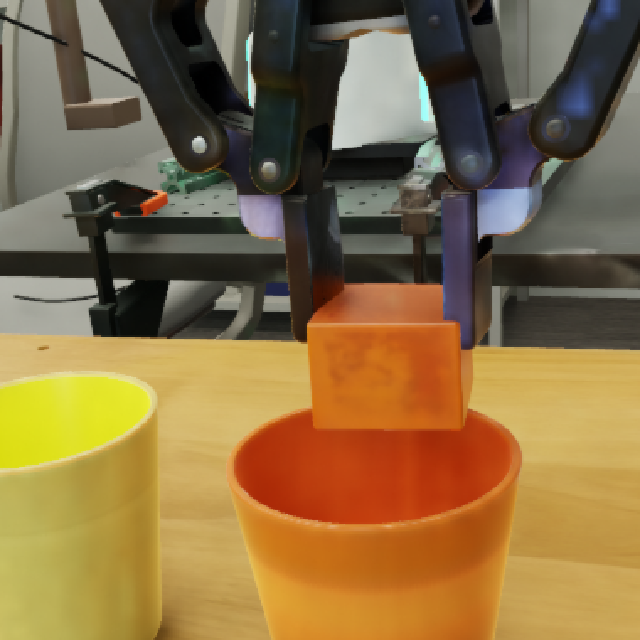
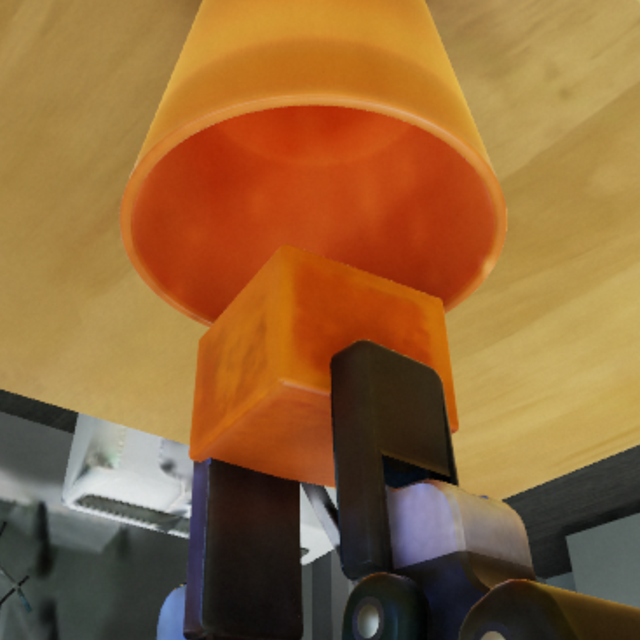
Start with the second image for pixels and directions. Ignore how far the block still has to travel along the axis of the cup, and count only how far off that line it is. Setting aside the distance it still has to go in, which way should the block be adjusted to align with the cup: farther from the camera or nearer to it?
Nearer
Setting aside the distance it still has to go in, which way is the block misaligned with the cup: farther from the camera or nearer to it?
Farther
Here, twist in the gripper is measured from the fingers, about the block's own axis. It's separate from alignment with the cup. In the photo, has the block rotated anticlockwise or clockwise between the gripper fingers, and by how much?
It has rotated 10° anticlockwise between the fingers.
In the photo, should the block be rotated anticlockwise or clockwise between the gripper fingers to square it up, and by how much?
It should be rotated 10° clockwise between the fingers.
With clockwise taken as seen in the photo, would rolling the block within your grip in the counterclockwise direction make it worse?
Yes
